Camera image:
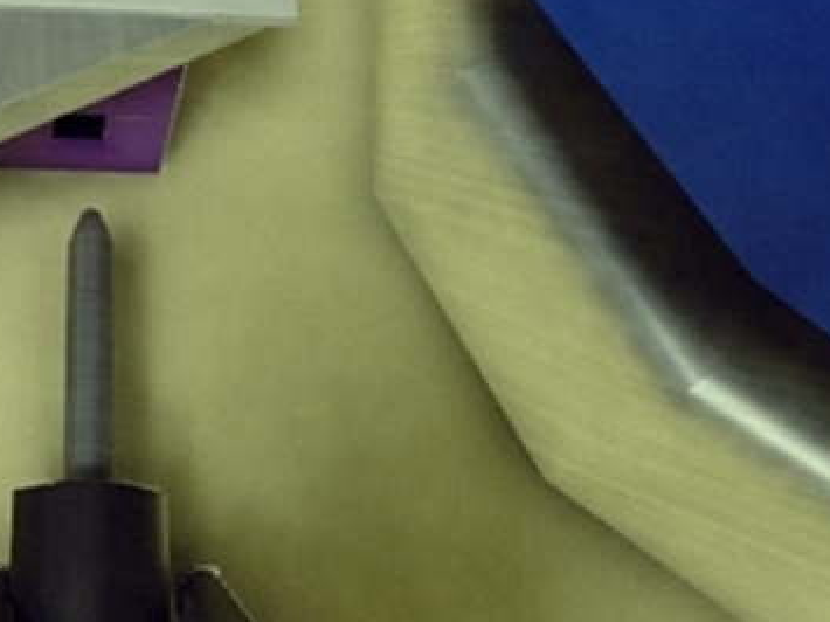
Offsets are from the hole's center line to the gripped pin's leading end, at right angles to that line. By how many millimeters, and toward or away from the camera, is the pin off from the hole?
6.0 mm toward the camera.
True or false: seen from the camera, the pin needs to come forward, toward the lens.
False
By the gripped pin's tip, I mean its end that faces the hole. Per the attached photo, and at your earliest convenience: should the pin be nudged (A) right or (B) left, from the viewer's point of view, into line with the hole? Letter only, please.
B
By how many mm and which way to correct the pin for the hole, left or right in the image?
1.5 mm left
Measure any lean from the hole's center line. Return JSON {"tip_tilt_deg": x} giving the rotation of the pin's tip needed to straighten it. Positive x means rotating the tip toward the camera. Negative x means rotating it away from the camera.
{"tip_tilt_deg": -2}
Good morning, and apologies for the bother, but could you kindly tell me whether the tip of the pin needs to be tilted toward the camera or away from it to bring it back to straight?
Away
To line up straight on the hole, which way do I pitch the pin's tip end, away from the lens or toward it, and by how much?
Away from the lens, 2°
